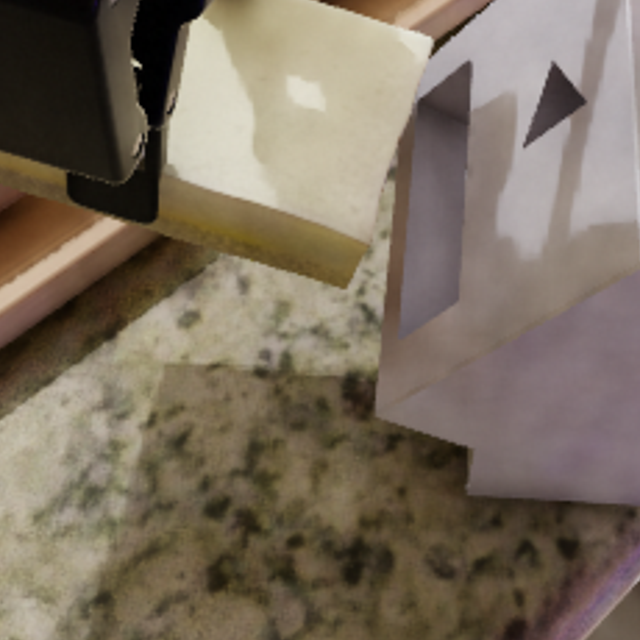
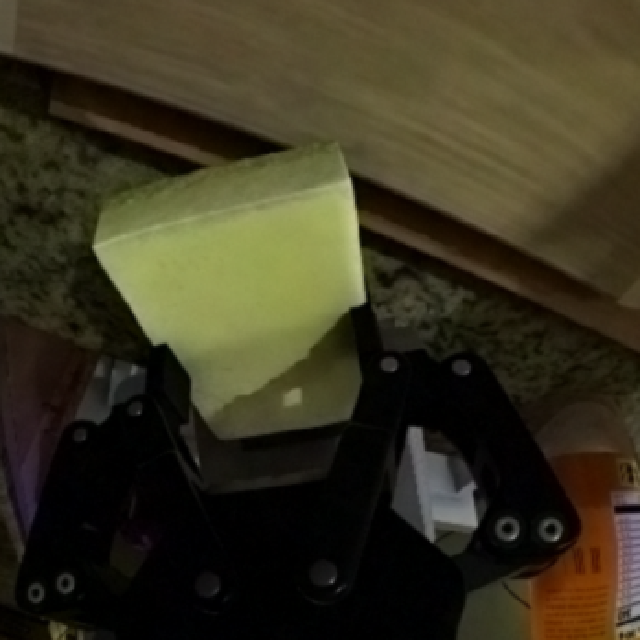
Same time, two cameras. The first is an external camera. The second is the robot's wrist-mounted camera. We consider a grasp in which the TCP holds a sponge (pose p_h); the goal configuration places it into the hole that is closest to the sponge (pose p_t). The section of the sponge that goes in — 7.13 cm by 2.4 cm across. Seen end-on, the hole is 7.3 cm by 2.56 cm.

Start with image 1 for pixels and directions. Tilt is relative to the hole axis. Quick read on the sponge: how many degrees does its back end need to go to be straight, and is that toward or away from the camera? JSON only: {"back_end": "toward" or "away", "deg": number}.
{"back_end": "toward", "deg": 24}

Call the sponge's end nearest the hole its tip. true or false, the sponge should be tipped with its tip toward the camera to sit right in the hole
false

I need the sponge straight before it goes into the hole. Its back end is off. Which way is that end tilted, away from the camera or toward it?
Away from the camera.

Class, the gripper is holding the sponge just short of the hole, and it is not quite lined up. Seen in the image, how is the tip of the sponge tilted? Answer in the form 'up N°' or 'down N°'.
up 6°

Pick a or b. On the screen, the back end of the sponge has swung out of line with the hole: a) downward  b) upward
a

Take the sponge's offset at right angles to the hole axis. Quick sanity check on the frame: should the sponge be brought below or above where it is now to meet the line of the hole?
Below

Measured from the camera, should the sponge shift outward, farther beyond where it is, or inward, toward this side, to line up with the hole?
Inward

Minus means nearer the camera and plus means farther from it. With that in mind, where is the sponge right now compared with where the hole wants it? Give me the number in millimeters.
+5.2 mm

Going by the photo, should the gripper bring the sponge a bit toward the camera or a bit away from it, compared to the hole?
A bit toward the camera, 5.2 mm.
